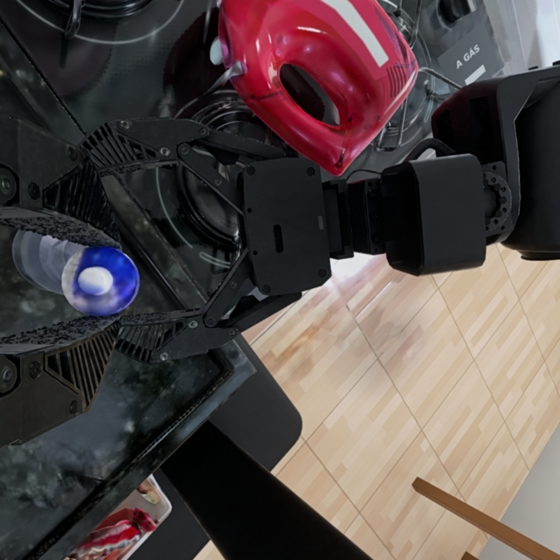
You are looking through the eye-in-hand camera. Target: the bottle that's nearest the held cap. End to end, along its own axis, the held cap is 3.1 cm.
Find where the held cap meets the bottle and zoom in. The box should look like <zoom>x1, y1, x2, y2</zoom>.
<zoom>10, 180, 180, 350</zoom>
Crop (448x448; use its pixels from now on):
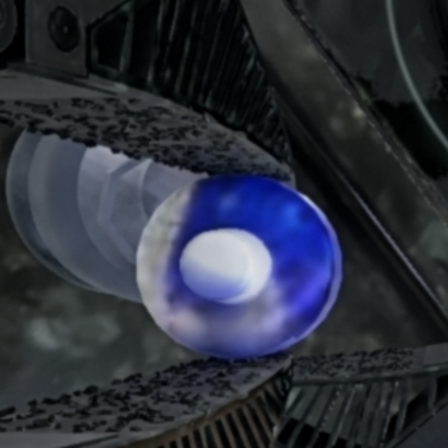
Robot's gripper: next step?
Swing the held cap's tail end 19° right and 5° down in the image, pivoting on its leading end. Move the held cap 8 mm left and 9 mm up in the image. Then slide it straight on.
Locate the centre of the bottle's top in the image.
(173, 208)
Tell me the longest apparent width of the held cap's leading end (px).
186 px
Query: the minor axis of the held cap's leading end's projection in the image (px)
175 px
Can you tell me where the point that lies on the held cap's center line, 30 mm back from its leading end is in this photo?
(217, 265)
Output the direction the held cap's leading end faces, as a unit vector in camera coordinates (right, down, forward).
[-0.21, 0.01, 0.98]
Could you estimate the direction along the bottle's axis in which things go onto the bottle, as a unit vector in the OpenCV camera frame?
[-0.52, -0.06, 0.85]
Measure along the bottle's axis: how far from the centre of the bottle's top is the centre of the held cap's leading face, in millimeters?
Hard to tell when looking along the axis: about 15 to 41 mm. A side view would settle it.
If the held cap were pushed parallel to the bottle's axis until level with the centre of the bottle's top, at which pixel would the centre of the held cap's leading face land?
(218, 256)
